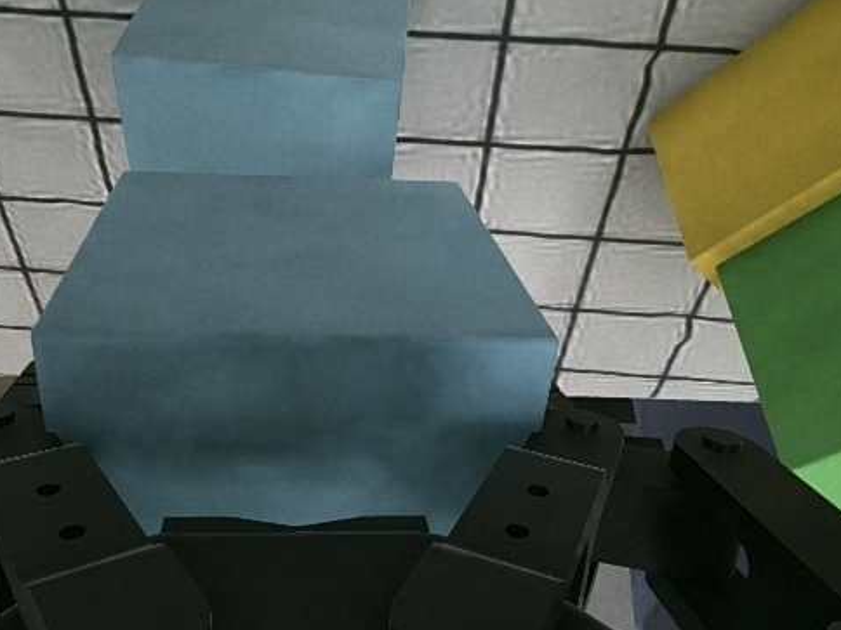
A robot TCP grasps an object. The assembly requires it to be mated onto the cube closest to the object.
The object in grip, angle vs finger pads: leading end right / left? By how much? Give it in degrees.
Left, 1°
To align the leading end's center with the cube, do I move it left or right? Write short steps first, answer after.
Leading end at [290, 325], cube at [258, 191]
Gap along the axis ≈ 48.7 mm
Pushed straight on, it lands at [315, 197]
Its miss has a component of 56.9 px right
Scale that way ≈ 3.73 px/mm
Offset = 56.9 / 3.73 = 15.3 mm
Answer: Left
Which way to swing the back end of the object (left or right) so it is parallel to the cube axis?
Left
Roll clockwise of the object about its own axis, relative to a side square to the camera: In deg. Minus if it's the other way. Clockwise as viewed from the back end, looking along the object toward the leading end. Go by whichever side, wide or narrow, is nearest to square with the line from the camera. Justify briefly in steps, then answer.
Across its leading end, its midline runs from [135, 322] to [439, 327]
Square to the camera, that would run from [135, 329] to [440, 321]
So it's rolled about 3° clockwise
Answer: 3
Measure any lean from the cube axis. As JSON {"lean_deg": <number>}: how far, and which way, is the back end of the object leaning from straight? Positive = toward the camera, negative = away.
{"lean_deg": 19}
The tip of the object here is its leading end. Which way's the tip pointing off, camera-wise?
Away from the camera.
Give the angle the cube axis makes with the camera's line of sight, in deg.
38°
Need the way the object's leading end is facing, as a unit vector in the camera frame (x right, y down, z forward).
[-0.08, -0.50, 0.86]
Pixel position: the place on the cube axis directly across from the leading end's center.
[222, 318]
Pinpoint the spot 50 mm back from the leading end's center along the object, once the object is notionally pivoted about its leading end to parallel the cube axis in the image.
[251, 516]
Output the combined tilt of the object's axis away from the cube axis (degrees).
20°
